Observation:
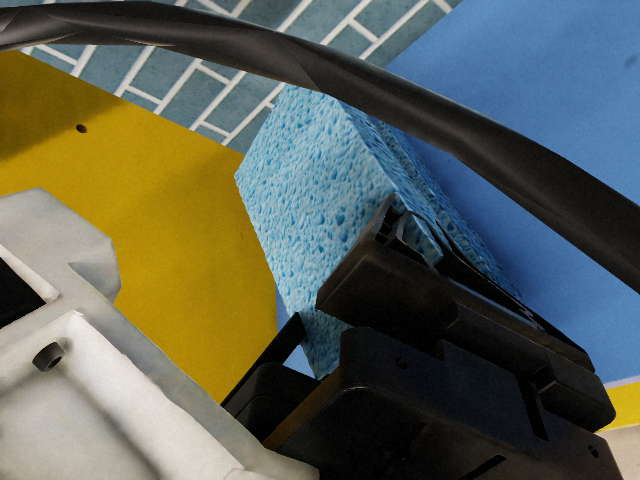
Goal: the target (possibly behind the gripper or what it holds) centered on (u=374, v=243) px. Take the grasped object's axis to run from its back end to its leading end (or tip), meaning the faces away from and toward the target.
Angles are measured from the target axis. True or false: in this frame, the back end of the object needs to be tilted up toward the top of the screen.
True

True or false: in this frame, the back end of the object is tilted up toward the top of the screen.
False

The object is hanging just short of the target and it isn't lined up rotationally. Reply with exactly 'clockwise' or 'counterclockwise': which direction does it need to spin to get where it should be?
counterclockwise

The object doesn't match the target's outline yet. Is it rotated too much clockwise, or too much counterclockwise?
It's rotated too much clockwise.

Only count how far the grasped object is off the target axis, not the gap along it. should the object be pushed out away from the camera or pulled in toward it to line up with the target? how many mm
pushed out away from the camera, 4 mm

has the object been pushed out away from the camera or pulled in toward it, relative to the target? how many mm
pulled in toward the camera, 4 mm

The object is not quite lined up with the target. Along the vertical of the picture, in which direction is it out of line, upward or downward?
Upward

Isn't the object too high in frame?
Yes

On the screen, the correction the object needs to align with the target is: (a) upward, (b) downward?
(b) downward
